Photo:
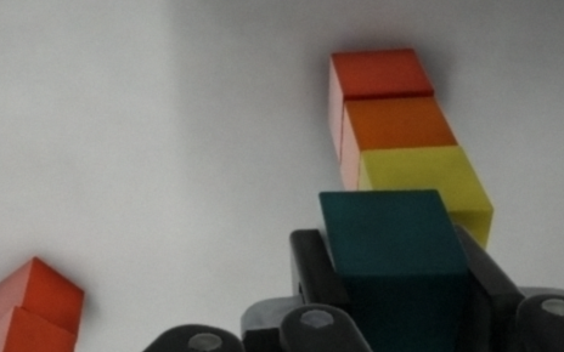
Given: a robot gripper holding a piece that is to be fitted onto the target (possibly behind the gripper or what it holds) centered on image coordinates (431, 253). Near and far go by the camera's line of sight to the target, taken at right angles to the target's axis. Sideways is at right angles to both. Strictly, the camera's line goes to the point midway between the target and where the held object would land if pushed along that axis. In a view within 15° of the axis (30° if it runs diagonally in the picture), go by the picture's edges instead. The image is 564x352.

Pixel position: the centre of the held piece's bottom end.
(371, 234)
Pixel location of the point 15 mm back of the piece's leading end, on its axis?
(386, 283)
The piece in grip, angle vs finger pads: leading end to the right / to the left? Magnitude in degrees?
Right, 0.3°
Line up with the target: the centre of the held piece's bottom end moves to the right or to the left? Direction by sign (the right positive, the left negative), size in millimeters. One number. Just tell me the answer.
11
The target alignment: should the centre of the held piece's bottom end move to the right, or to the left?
Right
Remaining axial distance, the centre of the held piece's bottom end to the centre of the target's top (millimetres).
6 mm
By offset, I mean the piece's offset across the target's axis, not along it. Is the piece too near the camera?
Yes
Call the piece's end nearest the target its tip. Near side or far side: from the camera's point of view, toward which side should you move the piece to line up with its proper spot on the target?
Far side
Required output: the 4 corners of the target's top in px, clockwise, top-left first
(380, 213), (496, 208), (479, 290), (372, 295)
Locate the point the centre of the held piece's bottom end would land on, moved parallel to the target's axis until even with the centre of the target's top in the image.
(366, 216)
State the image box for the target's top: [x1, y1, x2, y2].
[372, 208, 496, 295]
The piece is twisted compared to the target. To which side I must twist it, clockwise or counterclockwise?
Counterclockwise
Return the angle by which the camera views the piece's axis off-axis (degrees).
42.5°
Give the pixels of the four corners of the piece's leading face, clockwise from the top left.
(317, 189), (438, 187), (421, 276), (310, 278)
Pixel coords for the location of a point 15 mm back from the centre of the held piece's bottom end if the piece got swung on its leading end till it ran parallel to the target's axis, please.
(385, 283)
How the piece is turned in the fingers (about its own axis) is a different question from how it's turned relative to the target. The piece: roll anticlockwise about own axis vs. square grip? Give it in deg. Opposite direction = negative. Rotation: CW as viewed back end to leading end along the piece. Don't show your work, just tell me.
-1.5
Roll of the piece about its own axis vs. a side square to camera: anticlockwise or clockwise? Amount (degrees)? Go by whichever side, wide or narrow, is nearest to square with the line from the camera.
Clockwise, 18.3°
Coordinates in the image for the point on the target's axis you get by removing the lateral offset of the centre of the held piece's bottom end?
(438, 272)
